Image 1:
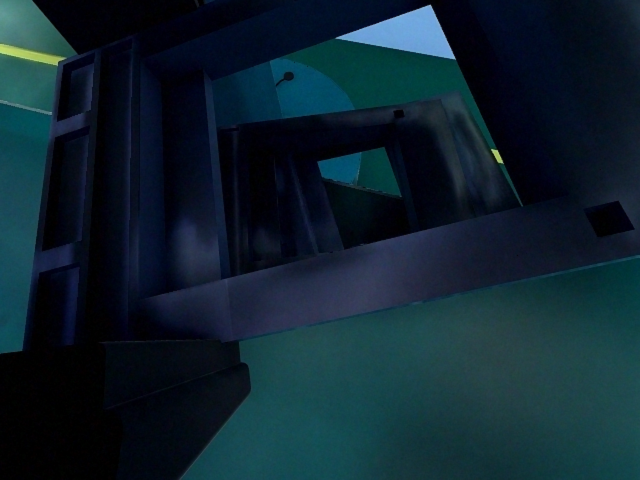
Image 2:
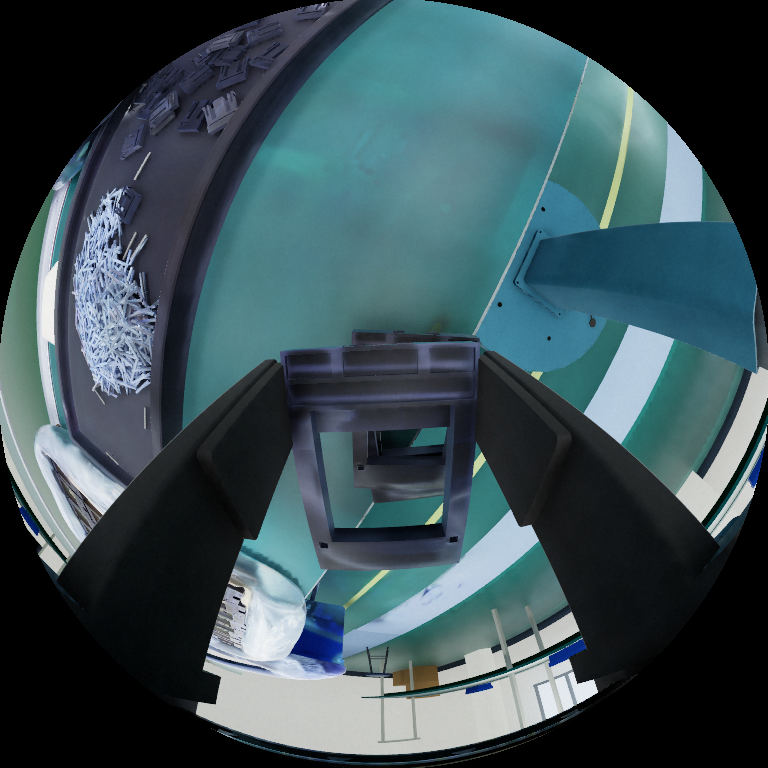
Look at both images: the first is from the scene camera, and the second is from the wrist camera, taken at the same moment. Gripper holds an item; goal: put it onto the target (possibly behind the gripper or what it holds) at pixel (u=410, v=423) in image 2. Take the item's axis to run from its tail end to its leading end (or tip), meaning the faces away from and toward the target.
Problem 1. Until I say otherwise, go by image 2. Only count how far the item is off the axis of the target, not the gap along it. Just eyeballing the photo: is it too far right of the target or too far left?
It's too far left.
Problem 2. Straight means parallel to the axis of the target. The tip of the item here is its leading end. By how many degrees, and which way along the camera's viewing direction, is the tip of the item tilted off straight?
9° away from the camera
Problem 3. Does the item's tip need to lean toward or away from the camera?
It needs to lean toward the camera.
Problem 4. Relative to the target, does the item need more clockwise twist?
Yes.
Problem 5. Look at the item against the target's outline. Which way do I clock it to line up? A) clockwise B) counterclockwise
A
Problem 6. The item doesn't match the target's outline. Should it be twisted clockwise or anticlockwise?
clockwise
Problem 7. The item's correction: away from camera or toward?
Away from the camera.
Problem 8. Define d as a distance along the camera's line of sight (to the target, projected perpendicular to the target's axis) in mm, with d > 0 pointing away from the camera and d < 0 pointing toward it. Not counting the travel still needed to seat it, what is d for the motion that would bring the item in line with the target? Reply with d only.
5.0
